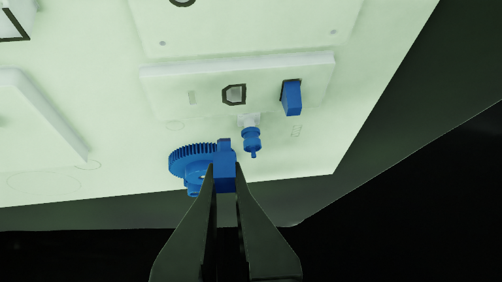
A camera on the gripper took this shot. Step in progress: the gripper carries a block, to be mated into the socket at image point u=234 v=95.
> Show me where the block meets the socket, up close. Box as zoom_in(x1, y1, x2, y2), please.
zoom_in(170, 60, 310, 200)
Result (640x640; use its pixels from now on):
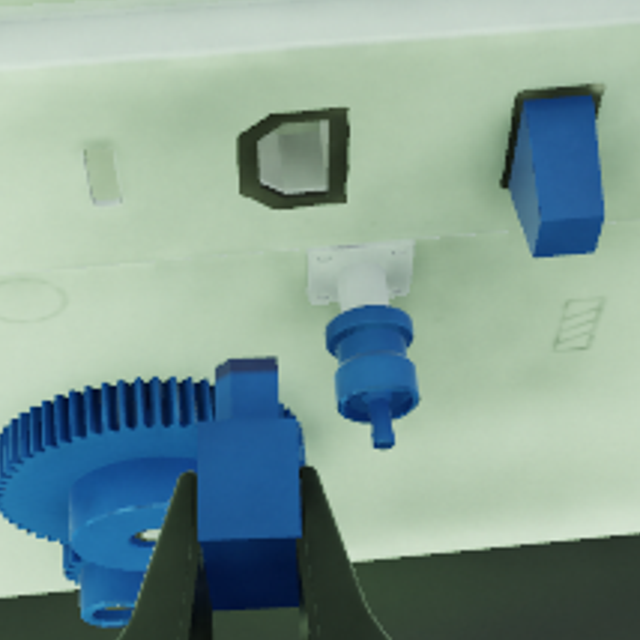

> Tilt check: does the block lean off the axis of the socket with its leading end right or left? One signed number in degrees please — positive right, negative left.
3

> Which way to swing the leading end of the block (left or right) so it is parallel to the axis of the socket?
left

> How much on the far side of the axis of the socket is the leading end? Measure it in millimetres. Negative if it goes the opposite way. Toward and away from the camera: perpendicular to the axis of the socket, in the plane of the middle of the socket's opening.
-0.7

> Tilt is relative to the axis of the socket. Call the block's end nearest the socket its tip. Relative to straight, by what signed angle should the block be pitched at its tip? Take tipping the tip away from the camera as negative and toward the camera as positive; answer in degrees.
+4°

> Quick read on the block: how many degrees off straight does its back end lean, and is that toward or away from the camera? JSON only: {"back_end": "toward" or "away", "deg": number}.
{"back_end": "toward", "deg": 4}

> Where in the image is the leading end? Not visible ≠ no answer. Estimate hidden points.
[247, 391]

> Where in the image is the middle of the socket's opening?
[293, 161]

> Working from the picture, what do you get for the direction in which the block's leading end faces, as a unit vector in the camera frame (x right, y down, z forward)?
[-0.06, -0.85, 0.52]

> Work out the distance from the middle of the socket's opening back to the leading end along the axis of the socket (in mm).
36.1 mm

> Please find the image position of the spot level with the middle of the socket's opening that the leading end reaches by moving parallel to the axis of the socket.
[225, 165]
